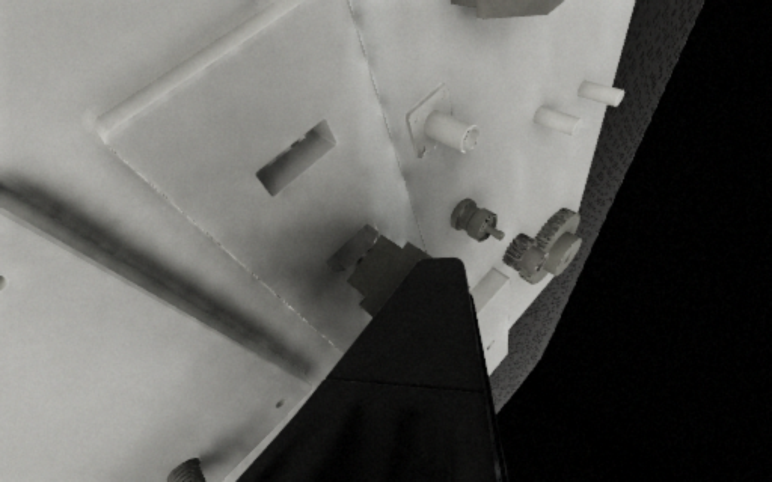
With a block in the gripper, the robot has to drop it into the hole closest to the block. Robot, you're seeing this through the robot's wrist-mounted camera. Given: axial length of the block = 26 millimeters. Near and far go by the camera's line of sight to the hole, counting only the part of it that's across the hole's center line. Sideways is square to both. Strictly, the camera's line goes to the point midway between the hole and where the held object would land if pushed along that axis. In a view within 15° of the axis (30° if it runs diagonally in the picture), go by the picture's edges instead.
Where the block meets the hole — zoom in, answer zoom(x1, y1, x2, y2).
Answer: zoom(270, 180, 430, 340)
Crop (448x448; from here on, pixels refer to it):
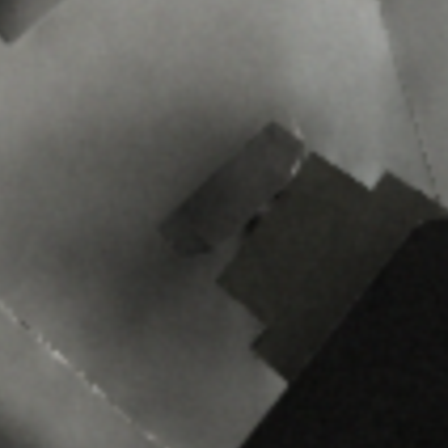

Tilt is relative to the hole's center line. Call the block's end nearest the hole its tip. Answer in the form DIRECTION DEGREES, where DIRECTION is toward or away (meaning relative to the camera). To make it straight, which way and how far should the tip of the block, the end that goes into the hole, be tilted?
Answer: toward 5

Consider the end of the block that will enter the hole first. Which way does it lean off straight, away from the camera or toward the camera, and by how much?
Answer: Away from the camera, 5°

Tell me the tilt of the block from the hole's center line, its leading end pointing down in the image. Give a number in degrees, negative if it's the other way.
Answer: 2
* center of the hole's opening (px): [239, 191]
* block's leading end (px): [283, 230]
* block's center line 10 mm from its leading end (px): [348, 279]
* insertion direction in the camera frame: [-0.67, -0.49, 0.56]
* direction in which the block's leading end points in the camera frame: [-0.65, -0.44, 0.62]
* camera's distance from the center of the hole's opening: 11.0 cm

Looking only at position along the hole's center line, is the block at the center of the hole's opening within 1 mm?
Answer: no
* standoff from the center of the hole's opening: 8 mm
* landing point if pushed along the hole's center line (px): [236, 191]
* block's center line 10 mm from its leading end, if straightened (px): [349, 284]
